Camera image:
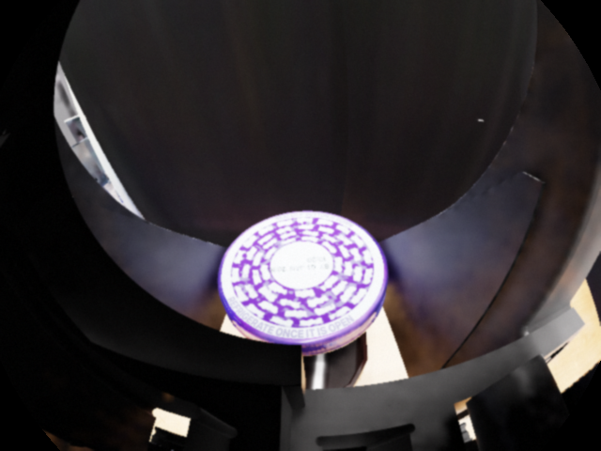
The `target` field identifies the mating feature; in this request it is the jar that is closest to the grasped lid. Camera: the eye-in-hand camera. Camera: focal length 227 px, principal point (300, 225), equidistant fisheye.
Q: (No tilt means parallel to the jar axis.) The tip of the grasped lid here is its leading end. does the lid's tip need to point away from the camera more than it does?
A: yes
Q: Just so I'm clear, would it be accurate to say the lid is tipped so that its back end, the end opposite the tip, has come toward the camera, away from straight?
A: No
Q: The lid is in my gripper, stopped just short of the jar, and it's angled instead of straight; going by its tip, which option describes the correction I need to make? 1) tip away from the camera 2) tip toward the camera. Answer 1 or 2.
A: 1
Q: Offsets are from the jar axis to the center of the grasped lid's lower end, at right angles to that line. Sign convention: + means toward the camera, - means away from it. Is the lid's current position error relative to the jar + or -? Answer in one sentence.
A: The error is -.
